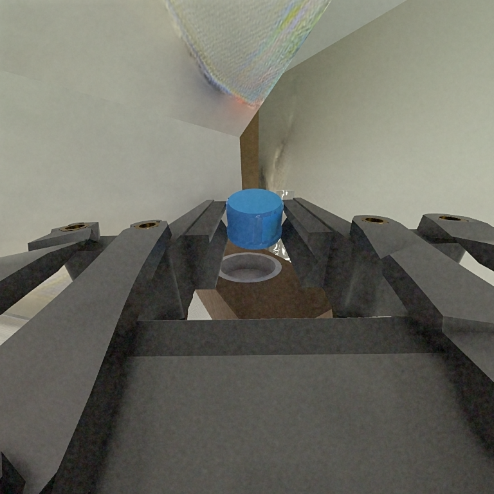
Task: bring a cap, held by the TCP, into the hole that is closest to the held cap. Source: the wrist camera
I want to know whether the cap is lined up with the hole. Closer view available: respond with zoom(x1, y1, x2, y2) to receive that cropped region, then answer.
zoom(190, 170, 330, 310)
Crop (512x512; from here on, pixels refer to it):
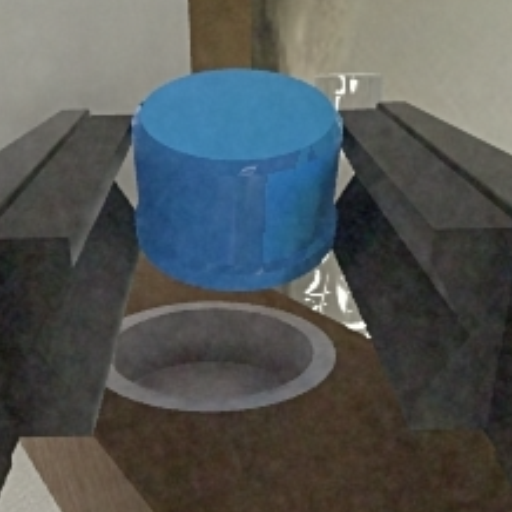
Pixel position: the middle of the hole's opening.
(211, 347)
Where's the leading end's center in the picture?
(235, 225)
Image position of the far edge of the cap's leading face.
(233, 172)
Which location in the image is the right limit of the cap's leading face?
(334, 224)
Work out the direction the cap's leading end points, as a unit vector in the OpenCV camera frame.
[0.02, 0.75, 0.66]
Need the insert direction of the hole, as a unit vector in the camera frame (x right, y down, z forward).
[0.01, 0.94, 0.34]
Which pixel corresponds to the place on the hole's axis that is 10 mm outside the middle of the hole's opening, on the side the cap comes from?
(210, 296)
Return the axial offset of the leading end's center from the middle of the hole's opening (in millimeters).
24 mm
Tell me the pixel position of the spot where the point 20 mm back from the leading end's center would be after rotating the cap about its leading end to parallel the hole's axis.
(235, 100)
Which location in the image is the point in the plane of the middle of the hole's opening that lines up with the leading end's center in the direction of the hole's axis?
(234, 357)
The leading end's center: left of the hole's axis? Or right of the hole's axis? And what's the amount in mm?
right, 4 mm
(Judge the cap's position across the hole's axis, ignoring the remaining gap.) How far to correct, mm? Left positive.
4 mm
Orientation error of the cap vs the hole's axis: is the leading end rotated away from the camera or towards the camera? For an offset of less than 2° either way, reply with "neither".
away
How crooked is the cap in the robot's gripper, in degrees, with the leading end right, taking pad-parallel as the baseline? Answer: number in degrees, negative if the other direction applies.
-1
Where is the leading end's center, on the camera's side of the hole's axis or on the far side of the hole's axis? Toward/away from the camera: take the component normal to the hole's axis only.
camera's side
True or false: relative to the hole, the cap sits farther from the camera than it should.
False
